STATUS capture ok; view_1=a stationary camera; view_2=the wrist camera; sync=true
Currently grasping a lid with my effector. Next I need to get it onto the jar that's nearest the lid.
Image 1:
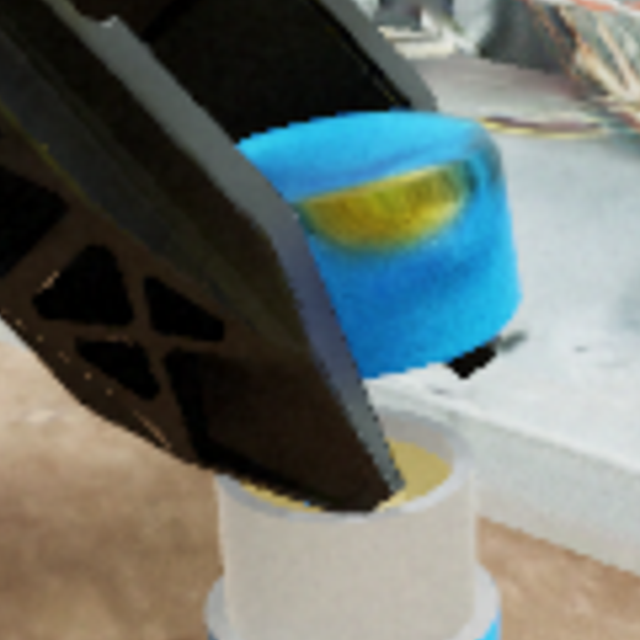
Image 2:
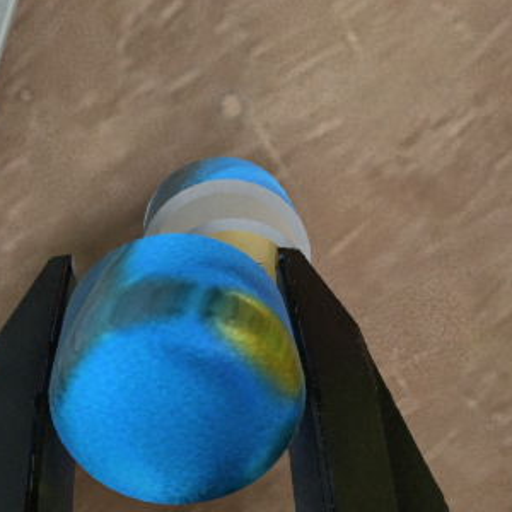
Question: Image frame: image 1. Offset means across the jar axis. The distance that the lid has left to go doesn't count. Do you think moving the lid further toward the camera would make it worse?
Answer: No
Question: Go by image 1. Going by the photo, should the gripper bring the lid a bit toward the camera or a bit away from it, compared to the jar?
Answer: A bit toward the camera, 8.8 mm.
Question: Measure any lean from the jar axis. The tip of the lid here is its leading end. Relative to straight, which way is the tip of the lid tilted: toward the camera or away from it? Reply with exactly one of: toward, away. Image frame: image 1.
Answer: toward
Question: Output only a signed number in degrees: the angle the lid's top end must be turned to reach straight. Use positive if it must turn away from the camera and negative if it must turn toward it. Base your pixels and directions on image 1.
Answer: -2
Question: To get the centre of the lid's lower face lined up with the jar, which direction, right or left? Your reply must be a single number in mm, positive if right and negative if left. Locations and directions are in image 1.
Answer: -2.8
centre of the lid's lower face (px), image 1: (365, 323)
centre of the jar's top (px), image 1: (344, 461)
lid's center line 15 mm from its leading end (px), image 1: (342, 188)
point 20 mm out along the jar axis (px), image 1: (336, 282)
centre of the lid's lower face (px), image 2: (176, 331)
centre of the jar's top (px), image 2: (232, 297)
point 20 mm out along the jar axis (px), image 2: (242, 352)
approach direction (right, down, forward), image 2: [0.00, -0.27, 0.96]
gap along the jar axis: 11.7 mm
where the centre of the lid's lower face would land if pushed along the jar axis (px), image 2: (176, 301)
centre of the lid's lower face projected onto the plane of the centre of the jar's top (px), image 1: (369, 423)
